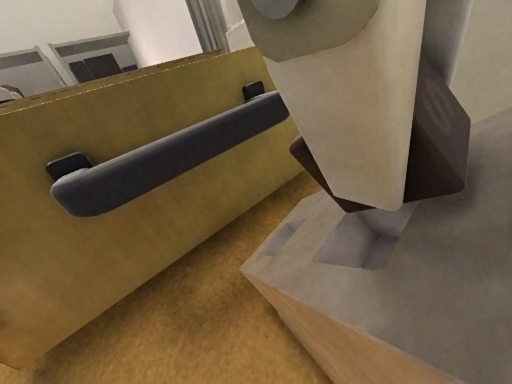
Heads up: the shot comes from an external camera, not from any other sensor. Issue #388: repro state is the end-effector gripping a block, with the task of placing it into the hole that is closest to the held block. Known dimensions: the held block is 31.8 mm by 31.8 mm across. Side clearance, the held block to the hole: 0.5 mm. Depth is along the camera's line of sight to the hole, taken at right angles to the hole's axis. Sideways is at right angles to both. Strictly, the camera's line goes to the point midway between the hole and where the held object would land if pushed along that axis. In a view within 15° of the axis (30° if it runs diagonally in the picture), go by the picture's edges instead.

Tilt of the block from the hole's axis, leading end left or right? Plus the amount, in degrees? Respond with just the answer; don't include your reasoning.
1° left
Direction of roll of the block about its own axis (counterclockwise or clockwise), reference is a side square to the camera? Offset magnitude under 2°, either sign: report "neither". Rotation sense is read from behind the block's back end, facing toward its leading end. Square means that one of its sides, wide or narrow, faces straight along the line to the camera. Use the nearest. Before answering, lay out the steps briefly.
Across its leading end, its midline runs from [360, 186] to [471, 152]
Square to the camera, that would run from [358, 198] to [463, 140]
So it's rolled about 28° clockwise
Final answer: clockwise
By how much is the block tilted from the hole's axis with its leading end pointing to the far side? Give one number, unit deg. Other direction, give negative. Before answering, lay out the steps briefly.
If it were straight, the block would be seen about 69° from end-on
It's seen about 60° from end-on
Its back end leans 69 - 60 = 9° to the near side, so its leading end points to the far side
Final answer: 9
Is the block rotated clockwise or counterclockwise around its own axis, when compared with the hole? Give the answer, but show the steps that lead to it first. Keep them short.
Across its leading end, its midline runs from [360, 186] to [471, 152]
Matched to the hole, that would run from [362, 183] to [470, 157]
So it's rolled about 7° counterclockwise
Final answer: counterclockwise
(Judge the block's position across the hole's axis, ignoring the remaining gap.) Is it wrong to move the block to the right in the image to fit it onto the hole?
Yes
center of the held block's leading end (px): [404, 173]
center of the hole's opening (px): [360, 229]
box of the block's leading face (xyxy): [346, 121, 473, 216]
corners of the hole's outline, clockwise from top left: [350, 206], [427, 187], [379, 270], [309, 261]
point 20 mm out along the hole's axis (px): [322, 187]
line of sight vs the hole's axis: 64°
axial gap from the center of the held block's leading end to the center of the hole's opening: 6.9 mm
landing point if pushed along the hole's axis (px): [418, 189]
